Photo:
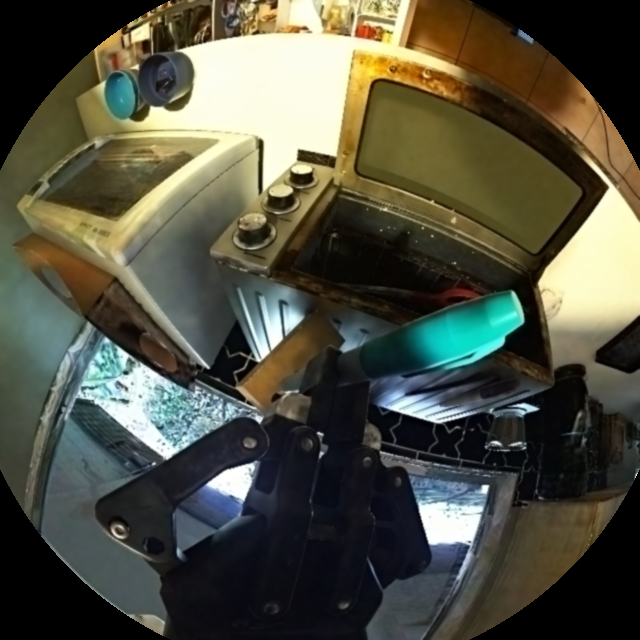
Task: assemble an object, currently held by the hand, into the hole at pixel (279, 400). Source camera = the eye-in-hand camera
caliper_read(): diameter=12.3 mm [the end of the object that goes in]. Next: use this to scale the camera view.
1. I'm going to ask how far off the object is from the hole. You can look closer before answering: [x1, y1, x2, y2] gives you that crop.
[230, 340, 330, 440]
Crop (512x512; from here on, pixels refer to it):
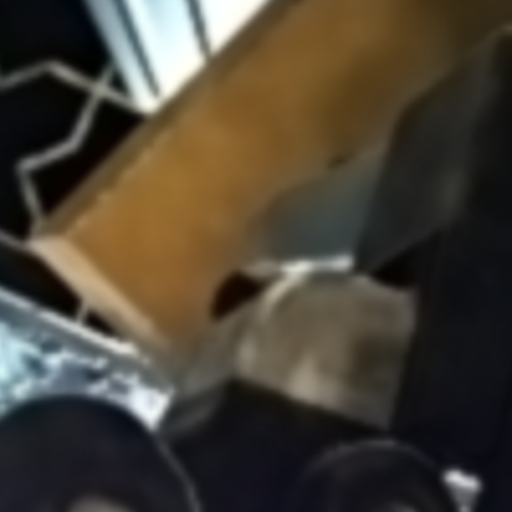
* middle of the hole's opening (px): (253, 311)
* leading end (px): (275, 237)
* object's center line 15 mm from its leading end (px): (314, 227)
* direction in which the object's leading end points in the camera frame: [-0.48, 0.33, 0.81]
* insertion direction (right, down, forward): [-0.50, 0.27, 0.82]
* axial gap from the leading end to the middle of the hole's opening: 2.2 cm
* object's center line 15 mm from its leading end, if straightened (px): (318, 234)
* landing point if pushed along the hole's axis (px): (223, 241)
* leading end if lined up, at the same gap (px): (308, 314)

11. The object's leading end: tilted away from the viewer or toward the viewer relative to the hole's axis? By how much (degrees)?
away, 2°

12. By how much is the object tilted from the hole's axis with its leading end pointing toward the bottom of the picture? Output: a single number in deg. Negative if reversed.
3

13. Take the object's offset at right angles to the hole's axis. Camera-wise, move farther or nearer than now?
Farther

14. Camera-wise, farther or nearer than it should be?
Nearer
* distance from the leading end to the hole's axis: 1.2 cm
